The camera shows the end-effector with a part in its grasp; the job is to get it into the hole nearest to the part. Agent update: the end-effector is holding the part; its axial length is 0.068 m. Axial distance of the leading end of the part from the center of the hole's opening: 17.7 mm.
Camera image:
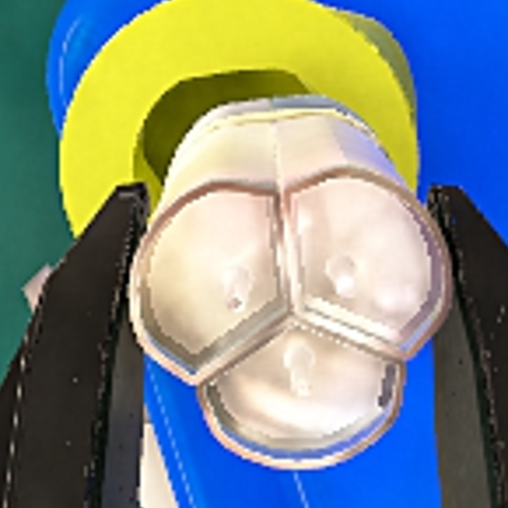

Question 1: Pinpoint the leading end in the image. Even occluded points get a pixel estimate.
(281, 203)
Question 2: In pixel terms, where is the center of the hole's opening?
(242, 171)
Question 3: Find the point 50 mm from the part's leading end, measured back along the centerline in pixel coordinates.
(290, 281)
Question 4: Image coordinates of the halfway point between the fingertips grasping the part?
(288, 191)
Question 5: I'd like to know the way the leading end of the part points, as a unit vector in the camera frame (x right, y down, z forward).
[-0.03, -0.23, 0.97]
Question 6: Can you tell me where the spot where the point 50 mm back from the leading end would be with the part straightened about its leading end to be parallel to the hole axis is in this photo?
(318, 284)
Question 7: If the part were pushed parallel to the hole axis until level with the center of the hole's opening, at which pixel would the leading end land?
(273, 185)
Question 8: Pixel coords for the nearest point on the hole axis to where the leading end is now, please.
(248, 188)
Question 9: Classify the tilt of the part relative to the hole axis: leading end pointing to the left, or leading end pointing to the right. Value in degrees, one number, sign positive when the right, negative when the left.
4
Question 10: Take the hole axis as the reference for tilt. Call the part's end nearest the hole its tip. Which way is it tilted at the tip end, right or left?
right
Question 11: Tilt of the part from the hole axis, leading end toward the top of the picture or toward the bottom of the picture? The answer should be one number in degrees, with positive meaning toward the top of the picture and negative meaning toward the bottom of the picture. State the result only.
-1
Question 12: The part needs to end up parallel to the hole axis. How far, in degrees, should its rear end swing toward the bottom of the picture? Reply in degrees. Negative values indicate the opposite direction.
1
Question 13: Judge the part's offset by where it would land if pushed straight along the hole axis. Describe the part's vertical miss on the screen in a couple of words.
Too far down
